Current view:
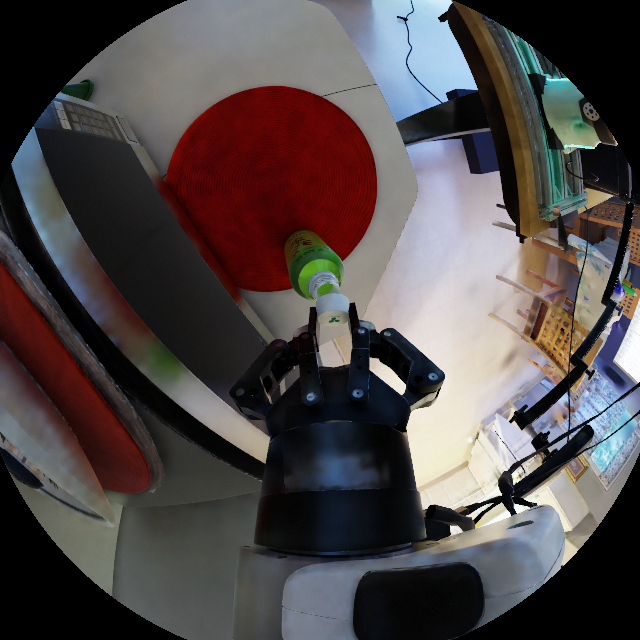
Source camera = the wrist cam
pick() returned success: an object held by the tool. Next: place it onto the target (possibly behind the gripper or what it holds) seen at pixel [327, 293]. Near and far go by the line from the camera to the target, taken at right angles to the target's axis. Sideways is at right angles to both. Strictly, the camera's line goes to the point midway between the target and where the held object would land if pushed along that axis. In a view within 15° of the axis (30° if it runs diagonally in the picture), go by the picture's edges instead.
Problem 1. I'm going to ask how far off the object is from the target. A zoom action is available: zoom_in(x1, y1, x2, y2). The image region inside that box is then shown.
zoom_in(280, 250, 380, 350)
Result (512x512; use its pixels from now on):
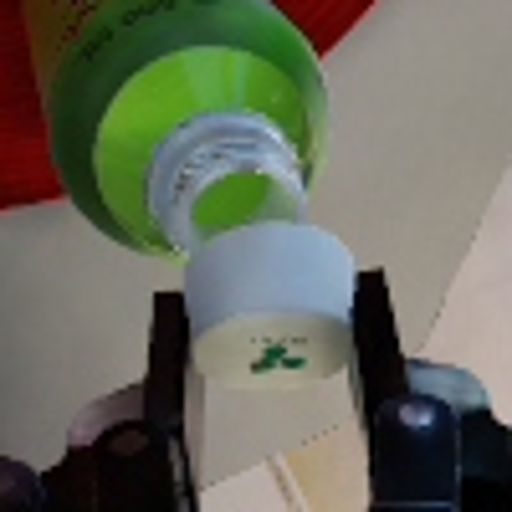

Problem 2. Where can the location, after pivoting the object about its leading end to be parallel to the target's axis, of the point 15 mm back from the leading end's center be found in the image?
[288, 306]

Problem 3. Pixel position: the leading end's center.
[267, 267]

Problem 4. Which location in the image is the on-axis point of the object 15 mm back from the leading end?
[273, 342]

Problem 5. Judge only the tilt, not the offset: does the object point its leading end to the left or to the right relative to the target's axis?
Right

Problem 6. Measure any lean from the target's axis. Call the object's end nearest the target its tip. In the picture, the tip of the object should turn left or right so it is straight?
left

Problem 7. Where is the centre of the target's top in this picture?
[242, 222]

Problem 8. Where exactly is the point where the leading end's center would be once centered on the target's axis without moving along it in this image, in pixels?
[265, 265]

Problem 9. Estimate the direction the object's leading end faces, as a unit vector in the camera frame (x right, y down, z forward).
[-0.04, -0.88, 0.47]

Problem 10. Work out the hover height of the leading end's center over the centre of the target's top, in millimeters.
19.4 mm

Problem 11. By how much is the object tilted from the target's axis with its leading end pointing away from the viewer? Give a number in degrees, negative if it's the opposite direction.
-27

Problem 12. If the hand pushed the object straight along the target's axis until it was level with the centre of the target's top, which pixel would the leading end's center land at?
[245, 223]
